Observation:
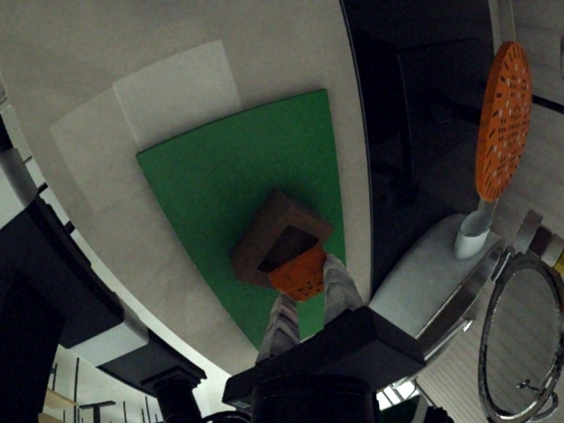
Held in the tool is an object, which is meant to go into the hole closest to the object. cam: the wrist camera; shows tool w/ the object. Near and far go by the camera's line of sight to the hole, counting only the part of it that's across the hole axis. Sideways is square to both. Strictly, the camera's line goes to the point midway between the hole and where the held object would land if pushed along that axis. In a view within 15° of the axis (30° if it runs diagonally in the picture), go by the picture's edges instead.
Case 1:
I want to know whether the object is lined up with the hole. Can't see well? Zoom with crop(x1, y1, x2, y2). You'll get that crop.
crop(190, 190, 320, 320)
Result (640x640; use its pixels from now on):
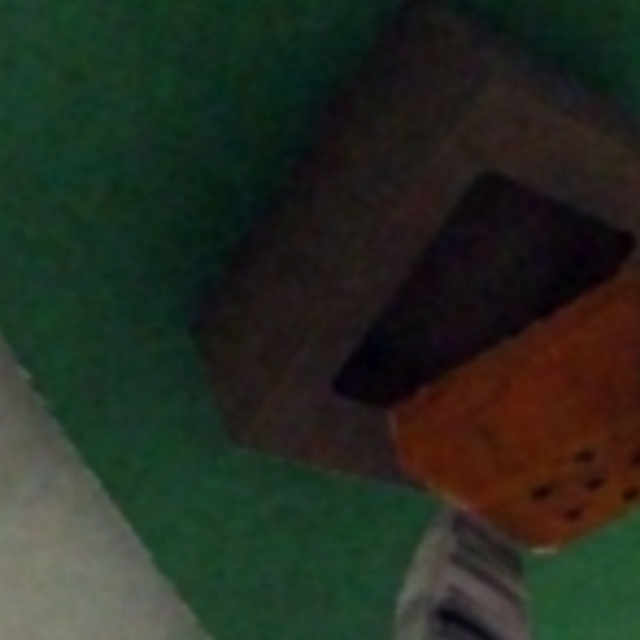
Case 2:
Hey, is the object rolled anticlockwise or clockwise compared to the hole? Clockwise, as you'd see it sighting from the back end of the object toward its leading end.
clockwise
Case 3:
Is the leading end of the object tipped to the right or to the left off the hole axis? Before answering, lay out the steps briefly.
Leading end at [562, 385]
10 mm back along its center line: [578, 436]
If it were straight, that would be at [592, 426]
The difference has a component of 16.8 px to the left
At about 6.68 px/mm, that's 16.8 / 6.68 = 2.5 mm
Its back end leans asin(2.5 / 10) = 14° that way, so its leading end points to the right
So: right
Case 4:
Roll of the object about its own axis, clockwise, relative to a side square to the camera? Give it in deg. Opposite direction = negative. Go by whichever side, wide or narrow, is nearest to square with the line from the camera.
-19
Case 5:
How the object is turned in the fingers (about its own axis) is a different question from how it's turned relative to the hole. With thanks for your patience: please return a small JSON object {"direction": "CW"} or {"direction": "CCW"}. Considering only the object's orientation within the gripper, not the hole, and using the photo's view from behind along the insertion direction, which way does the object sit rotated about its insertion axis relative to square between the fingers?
{"direction": "CW"}
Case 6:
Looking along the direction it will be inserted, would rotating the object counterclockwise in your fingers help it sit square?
Yes
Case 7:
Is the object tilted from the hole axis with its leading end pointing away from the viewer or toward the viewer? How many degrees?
2 deg toward
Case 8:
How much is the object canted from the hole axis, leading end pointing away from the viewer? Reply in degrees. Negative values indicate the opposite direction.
-2
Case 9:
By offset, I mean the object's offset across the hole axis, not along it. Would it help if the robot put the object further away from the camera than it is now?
No
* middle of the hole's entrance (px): [487, 314]
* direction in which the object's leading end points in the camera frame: [-0.19, -0.61, 0.77]
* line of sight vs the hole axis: 46 deg
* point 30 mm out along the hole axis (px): [574, 436]
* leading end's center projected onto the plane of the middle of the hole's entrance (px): [519, 326]
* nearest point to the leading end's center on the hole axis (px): [530, 374]
